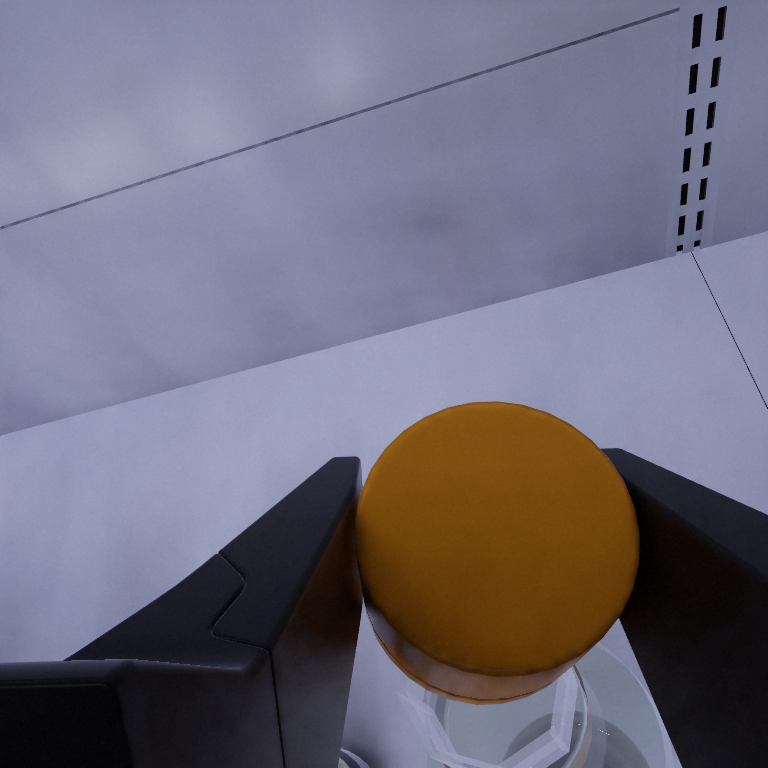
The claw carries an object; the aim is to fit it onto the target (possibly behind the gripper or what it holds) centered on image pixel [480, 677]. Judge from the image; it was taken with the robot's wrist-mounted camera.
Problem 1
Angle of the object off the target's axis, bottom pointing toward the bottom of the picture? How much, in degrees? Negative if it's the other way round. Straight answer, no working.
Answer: -4.1

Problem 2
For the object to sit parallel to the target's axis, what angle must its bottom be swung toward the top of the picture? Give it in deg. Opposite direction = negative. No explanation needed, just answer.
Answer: -4.1

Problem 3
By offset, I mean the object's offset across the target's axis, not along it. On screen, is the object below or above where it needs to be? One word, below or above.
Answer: above

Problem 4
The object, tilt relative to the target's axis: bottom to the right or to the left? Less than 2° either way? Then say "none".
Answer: Left

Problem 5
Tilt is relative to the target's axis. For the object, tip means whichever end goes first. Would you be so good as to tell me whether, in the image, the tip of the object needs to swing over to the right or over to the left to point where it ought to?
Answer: It needs to swing 14.1° over to the right.

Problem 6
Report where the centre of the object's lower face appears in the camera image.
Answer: [478, 580]

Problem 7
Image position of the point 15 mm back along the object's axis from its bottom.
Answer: [488, 551]

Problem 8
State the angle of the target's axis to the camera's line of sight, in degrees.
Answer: 13.9

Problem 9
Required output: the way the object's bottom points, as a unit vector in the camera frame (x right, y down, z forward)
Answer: [0.03, 0.48, 0.88]

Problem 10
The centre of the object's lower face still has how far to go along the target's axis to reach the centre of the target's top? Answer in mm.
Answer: Hard to tell when looking along the axis: about 8 to 21 mm. A look from the side would settle it.

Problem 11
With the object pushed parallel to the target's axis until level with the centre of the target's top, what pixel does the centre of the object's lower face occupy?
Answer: [498, 615]
